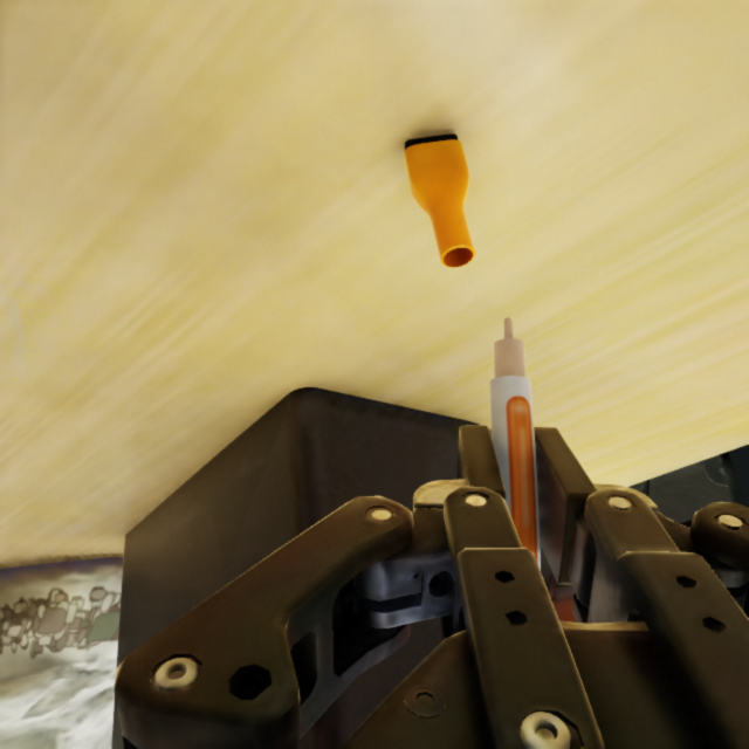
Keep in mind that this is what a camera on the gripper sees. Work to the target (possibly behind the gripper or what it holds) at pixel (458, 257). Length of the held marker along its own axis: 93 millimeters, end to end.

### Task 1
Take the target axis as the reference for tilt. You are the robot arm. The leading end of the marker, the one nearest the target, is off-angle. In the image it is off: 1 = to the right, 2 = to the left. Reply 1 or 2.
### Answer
1
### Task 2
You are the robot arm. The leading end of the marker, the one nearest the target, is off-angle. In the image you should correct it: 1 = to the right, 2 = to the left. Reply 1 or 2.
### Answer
2
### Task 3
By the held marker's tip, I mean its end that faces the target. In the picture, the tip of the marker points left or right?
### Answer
right
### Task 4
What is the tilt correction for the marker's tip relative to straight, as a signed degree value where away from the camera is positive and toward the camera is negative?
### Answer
+7°
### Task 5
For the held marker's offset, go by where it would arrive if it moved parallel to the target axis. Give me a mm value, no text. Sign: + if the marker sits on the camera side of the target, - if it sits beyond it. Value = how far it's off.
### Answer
7.7
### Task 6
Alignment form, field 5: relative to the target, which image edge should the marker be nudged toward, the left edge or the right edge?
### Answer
Left edge
